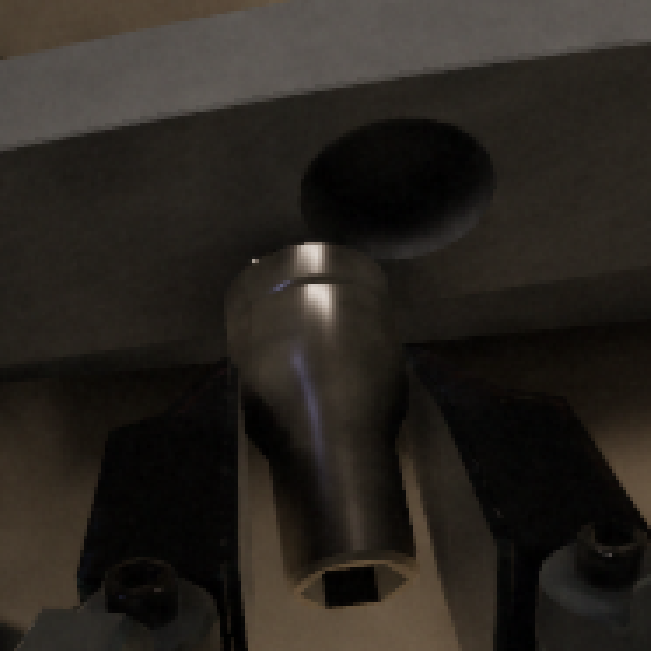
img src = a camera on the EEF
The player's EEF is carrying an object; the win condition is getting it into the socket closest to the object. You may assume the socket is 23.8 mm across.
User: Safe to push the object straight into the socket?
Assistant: No. Tilt the object's tail end 3 degrees left, pivoting on its leading end. Shift the object 13.1 mm right and 13.4 mm toward the camera. Then push it straight in.

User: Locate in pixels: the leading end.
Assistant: (305, 287)

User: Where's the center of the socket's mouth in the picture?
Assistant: (398, 193)

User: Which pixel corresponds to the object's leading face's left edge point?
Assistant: (228, 301)

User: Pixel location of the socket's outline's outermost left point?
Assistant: (299, 207)

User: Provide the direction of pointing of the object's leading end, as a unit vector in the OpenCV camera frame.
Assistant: [-0.10, -0.79, 0.60]

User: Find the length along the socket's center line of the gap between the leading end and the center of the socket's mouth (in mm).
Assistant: 1.2

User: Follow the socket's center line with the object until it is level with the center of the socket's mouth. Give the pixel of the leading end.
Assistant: (304, 280)
